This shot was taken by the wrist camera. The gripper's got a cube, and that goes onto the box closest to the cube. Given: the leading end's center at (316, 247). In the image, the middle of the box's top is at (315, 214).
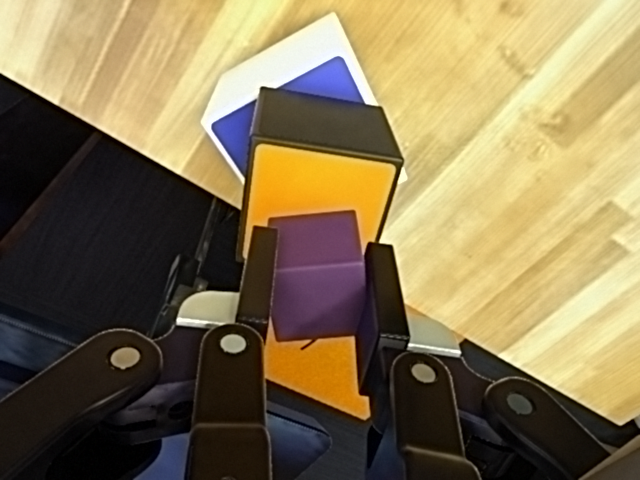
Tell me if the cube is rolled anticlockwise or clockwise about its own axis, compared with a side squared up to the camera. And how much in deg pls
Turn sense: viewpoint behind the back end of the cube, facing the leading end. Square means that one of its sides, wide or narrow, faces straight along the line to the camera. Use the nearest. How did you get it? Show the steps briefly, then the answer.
Across its leading end, its midline runs from (273, 251) to (358, 244)
Square to the camera, that would run from (273, 248) to (358, 246)
So it's rolled about 5° anticlockwise
So: anticlockwise, 5 degrees
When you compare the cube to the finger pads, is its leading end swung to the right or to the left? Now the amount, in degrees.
left, 1 degree
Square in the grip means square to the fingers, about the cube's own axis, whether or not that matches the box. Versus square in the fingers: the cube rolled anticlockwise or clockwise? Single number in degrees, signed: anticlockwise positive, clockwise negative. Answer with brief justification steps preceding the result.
Across its leading end, its midline runs from (273, 251) to (358, 244)
Square in the fingers, that would run from (273, 242) to (357, 253)
So it's rolled about 16° anticlockwise
So: +16
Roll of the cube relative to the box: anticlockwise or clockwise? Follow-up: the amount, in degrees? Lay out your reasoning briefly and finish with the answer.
Across its leading end, its midline runs from (273, 251) to (358, 244)
Matched to the box, that would run from (273, 241) to (357, 253)
So it's rolled about 16° anticlockwise
So: anticlockwise, 16 degrees
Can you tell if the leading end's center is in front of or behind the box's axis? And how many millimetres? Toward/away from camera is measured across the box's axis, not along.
in front, 10.6 mm
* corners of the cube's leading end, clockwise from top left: (267, 215), (356, 207), (360, 277), (279, 284)
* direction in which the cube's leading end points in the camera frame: [-0.02, -0.57, 0.82]
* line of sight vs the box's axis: 32 degrees
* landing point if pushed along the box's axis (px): (312, 189)
